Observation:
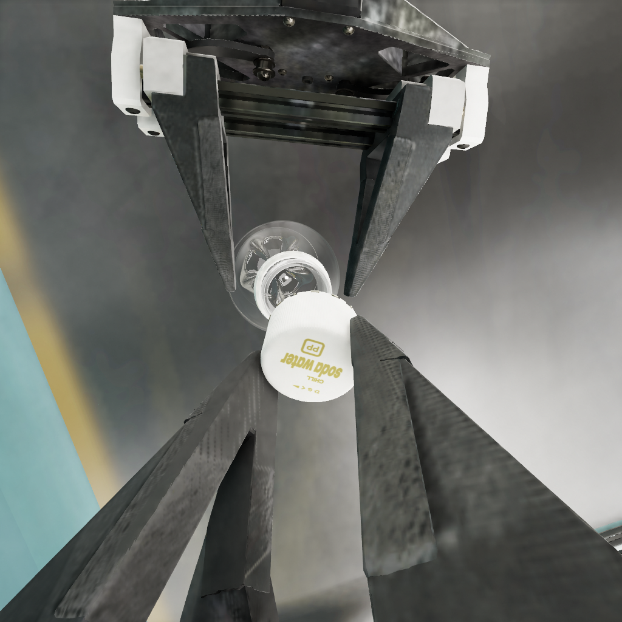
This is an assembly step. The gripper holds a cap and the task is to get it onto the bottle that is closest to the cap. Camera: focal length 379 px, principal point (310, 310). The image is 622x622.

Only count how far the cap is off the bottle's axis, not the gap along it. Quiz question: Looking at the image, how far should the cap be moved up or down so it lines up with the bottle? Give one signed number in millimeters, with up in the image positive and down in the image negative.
+9.6 mm
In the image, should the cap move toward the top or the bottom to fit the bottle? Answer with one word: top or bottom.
top
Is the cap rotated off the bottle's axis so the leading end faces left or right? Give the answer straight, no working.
right
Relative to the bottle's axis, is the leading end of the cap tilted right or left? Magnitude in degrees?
11° right
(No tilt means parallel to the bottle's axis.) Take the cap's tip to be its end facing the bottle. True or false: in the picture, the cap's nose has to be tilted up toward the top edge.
False
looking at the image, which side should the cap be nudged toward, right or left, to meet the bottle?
left
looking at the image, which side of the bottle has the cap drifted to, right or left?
right
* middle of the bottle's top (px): (297, 296)
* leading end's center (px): (314, 330)
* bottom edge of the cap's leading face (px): (315, 366)
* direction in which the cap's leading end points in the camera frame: [0.07, -0.54, 0.84]
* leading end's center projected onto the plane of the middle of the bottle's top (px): (309, 322)
